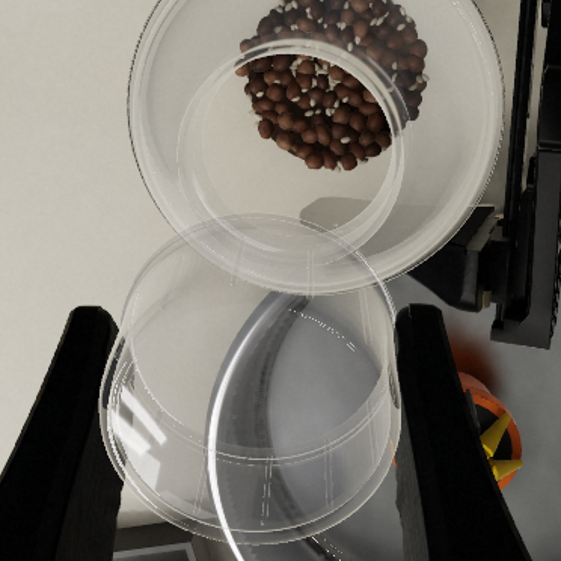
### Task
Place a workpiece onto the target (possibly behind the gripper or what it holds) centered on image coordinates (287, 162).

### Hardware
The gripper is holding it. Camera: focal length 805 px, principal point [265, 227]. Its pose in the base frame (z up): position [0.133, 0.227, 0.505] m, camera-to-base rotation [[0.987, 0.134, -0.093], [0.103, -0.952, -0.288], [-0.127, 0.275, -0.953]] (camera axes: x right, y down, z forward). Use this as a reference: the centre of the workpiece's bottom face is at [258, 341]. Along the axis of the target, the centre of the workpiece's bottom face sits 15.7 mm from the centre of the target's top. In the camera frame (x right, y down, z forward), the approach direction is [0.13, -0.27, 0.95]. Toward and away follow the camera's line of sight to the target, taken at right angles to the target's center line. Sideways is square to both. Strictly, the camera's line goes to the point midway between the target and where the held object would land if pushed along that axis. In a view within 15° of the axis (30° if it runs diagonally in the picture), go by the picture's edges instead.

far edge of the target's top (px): [249, 263]
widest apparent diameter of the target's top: 230 px
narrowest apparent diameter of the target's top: 222 px
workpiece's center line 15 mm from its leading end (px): [252, 390]
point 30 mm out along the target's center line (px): [266, 203]
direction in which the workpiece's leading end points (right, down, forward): [0.06, -0.37, 0.93]
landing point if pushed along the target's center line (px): [270, 307]
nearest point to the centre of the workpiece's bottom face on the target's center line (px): [277, 181]
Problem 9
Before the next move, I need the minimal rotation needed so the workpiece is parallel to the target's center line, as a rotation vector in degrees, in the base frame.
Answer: [-5, -5, 0]
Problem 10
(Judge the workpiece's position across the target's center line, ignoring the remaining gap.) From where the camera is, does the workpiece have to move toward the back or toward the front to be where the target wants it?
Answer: front
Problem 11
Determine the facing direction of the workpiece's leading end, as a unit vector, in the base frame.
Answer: [-0.08, 0.09, -0.99]
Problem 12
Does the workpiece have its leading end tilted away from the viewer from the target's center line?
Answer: no
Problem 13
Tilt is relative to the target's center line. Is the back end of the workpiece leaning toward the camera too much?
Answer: No
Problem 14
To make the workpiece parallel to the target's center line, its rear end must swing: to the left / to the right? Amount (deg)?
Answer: left, 6 degrees
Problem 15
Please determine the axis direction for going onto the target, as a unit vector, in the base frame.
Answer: [0.00, 0.00, -1.00]
